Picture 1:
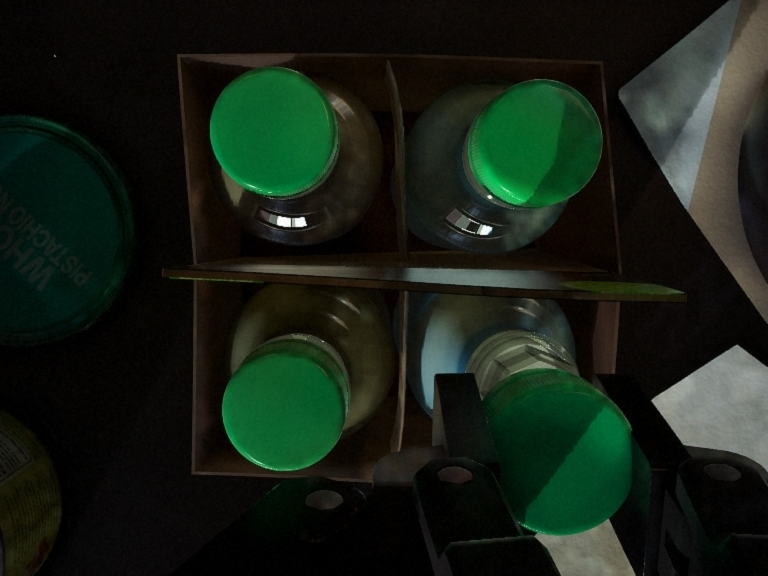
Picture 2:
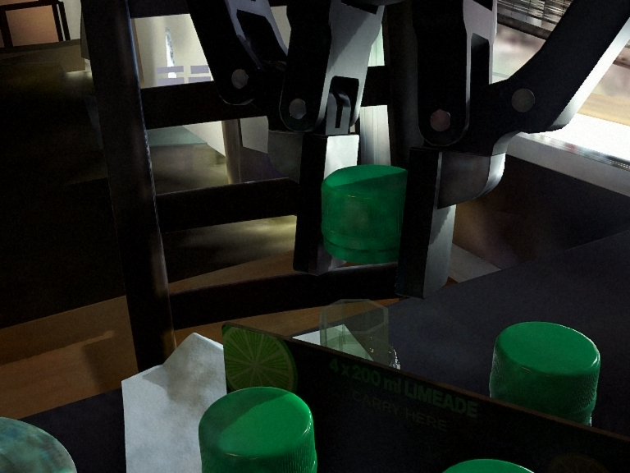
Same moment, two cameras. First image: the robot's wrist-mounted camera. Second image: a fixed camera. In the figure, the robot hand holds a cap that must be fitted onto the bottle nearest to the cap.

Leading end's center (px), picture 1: [540, 436]
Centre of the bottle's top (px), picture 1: [540, 403]
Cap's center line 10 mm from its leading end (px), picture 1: [551, 449]
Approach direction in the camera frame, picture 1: [-0.03, -0.06, 1.00]
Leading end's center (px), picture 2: [370, 243]
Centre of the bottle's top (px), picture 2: [354, 315]
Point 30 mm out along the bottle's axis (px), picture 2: [351, 217]
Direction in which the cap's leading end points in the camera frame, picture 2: [0.04, 0.91, 0.42]
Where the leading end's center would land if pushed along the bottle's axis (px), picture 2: [371, 316]
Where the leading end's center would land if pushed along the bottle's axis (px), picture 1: [517, 411]

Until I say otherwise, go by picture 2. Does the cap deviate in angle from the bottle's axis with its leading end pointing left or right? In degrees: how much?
0°

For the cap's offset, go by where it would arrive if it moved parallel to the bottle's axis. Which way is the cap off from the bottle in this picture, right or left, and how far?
Right, 4.9 mm

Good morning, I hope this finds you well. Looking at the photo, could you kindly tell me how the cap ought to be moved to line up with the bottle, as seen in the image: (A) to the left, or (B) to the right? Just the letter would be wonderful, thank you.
A

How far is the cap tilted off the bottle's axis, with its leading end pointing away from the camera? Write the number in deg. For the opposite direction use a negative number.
1

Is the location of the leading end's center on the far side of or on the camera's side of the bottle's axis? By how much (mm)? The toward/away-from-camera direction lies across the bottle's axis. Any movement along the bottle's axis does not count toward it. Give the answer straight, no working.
Camera's side, 0.5 mm

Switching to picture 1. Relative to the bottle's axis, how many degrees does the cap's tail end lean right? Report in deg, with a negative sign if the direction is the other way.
-1

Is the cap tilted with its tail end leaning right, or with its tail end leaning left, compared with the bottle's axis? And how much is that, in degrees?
Left, 1°
